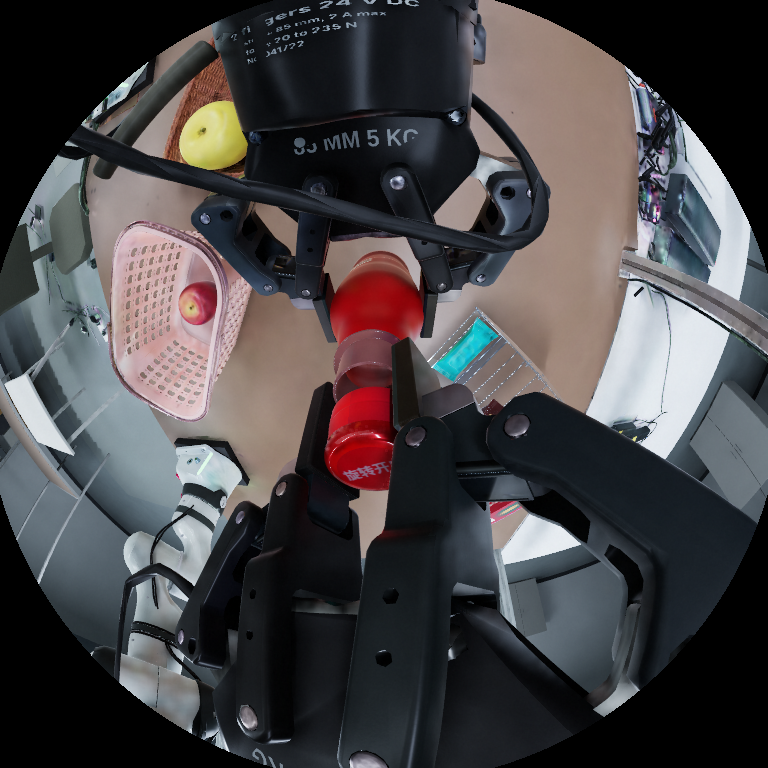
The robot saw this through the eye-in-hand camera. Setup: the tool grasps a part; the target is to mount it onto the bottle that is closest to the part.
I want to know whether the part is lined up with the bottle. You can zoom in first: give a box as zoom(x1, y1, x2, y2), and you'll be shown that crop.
zoom(300, 330, 460, 490)
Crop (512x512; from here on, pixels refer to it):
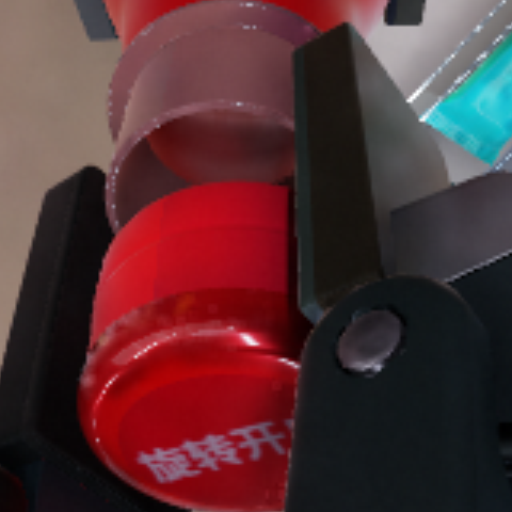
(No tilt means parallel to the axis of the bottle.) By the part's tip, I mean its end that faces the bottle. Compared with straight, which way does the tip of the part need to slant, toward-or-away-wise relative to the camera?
Away from the camera
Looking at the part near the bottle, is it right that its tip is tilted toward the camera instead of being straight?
Yes
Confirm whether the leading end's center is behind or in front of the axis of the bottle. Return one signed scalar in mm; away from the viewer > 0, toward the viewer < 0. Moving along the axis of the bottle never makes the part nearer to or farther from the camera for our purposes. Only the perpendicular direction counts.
+8
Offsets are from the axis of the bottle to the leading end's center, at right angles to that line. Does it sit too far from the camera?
Yes.
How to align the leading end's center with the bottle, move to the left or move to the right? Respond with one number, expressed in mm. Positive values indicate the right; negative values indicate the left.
-2
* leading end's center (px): (242, 288)
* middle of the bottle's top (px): (224, 208)
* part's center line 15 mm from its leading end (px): (237, 408)
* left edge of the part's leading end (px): (102, 278)
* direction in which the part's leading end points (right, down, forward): [0.01, -0.61, 0.79]
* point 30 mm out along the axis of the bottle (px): (203, 455)
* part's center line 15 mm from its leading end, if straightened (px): (236, 401)
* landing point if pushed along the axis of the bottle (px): (243, 270)
